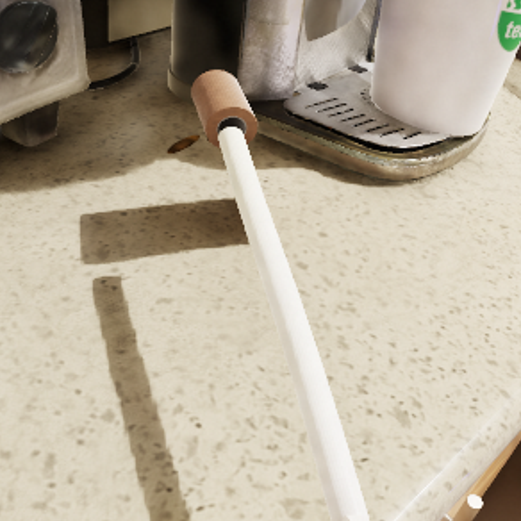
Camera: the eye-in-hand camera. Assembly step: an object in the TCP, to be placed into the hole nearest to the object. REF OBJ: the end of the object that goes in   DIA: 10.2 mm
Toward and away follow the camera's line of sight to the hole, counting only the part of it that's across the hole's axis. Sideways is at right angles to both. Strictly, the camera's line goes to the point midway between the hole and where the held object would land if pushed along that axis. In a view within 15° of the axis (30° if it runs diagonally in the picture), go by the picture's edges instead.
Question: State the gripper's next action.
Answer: Tilt the object's tail end 4 degrees to the right and 5 degrees nearer to the camera, pivoting on its leading end. Shift the object 2 mm to the right and 3 mm further from the camera. Then guide it straight in.
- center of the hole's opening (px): x=231, y=128
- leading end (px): x=230, y=134
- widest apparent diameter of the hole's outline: 28 px
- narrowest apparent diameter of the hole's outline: 22 px
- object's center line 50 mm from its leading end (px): x=251, y=212
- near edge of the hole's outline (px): x=227, y=118
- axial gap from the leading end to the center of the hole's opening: 10 mm
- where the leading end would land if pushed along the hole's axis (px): x=225, y=124
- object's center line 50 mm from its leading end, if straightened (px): x=256, y=200
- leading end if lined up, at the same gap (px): x=236, y=139
